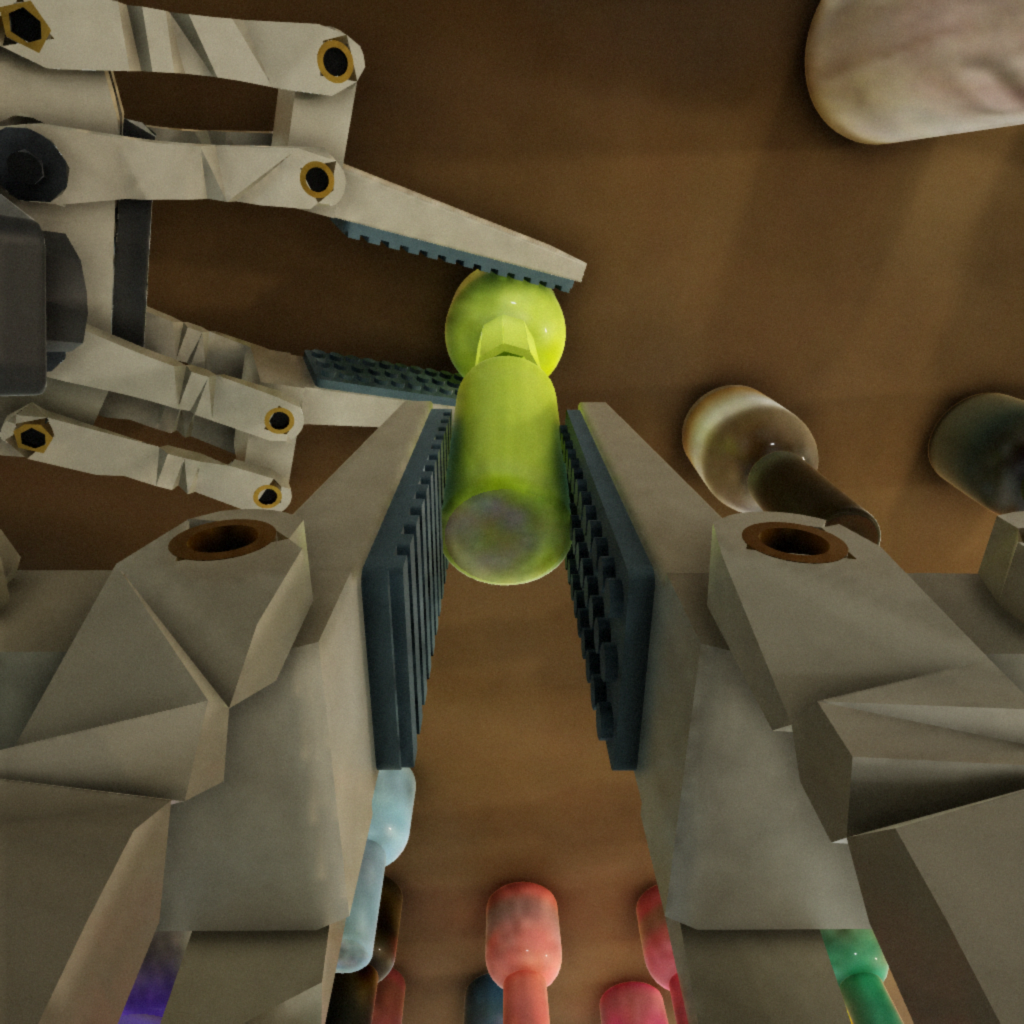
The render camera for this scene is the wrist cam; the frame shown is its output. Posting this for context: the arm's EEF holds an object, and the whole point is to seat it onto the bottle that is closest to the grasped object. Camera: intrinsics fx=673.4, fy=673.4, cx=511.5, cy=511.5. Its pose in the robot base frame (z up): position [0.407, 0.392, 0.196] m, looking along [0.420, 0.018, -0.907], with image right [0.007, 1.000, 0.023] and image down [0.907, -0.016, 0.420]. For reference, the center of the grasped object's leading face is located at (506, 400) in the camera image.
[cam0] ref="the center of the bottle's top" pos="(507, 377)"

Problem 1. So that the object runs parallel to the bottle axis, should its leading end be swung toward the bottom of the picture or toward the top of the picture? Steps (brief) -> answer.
Leading end at (506, 400)
30 mm back along its center line: (505, 506)
If it were straight, that would be at (510, 463)
The difference has a component of 45.9 px toward the bottom of the picture
At about 7.07 px/mm, that's 45.9 / 7.07 = 6.5 mm
Its tail end leans asin(6.5 / 30) = 13° that way, so its leading end points toward the top of the picture
So: Down

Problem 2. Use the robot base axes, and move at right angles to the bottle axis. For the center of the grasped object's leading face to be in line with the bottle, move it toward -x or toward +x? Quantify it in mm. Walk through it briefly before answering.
Move to the right ≈ 0.4 mm, along [0.01, 1.00, 0.00]
Move toward the bottom of the picture ≈ -0.5 mm, along [1.00, -0.01, 0.00]
x: 0.4 × 0.01 + -0.5 × 1.0 = -0.5 mm
So: -x, 0.5 mm

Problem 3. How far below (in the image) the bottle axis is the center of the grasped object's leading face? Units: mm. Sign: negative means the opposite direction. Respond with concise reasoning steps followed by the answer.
Leading end at (506, 400), bottle at (507, 377)
Gap along the axis ≈ 13.5 mm
Pushed straight on, it lands at (505, 380)
Its miss has a component of 2.7 px toward the bottom of the picture
Scale that way ≈ 5.31 px/mm
Offset = 2.7 / 5.31 = 0.5 mm
So: +0.5

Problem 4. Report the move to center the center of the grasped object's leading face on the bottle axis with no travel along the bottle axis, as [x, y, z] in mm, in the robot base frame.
[-0.5, 0.4, 0.0]

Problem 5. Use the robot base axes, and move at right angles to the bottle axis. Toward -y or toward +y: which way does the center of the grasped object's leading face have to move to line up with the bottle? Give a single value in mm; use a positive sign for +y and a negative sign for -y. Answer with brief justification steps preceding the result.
Move to the right ≈ 0.4 mm, along [0.01, 1.00, 0.00]
Move toward the bottom of the picture ≈ -0.5 mm, along [1.00, -0.01, 0.00]
y: 0.4 × 1.0 + -0.5 × -0.01 = 0.4 mm
So: +0.4

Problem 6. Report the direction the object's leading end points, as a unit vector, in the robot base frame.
[-0.22, 0.02, -0.98]

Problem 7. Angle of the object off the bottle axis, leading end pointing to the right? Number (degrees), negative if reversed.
+1

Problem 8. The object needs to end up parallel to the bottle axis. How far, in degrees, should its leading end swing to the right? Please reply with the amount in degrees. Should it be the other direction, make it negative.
-1

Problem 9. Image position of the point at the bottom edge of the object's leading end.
(506, 442)

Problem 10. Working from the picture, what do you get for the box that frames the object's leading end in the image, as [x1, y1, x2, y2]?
[457, 354, 555, 442]

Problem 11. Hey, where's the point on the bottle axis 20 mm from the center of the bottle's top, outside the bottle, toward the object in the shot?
(509, 407)
